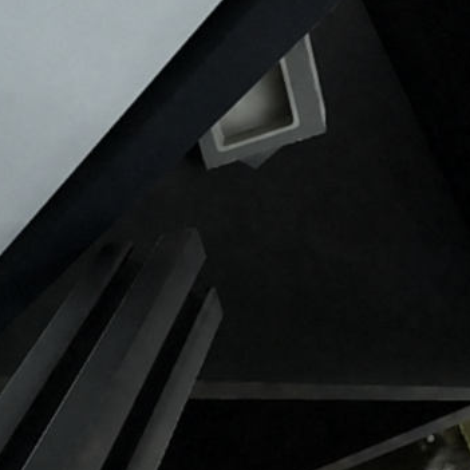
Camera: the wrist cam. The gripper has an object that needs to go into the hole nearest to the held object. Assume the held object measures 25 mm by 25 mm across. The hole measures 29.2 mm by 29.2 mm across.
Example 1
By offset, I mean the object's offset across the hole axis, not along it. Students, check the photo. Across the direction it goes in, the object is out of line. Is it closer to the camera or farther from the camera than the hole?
Closer

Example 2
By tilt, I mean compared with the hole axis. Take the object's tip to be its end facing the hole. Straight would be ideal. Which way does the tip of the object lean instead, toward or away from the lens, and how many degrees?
Toward the lens, 4°

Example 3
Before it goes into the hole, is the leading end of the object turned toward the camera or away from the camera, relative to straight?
toward

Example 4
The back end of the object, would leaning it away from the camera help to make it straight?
No

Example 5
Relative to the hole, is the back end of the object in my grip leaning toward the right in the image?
No

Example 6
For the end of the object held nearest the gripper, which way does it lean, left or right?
left

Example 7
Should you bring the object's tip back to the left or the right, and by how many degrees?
The left, 7°

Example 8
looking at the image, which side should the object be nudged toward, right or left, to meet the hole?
right
